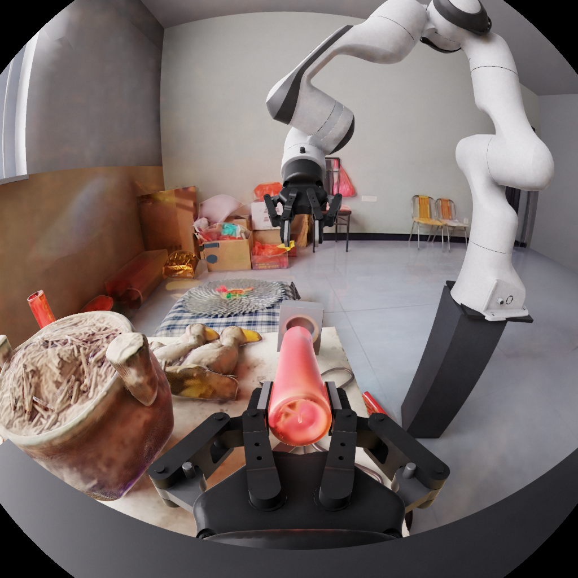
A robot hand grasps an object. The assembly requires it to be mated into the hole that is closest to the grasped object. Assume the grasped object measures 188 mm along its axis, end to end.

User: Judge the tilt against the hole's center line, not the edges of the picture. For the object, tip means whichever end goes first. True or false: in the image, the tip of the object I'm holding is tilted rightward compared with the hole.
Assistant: False
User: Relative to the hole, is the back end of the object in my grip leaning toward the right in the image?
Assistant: Yes
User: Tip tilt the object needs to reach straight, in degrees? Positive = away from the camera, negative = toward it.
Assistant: -6°
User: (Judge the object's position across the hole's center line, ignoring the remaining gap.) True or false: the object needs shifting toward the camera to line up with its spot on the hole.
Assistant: True
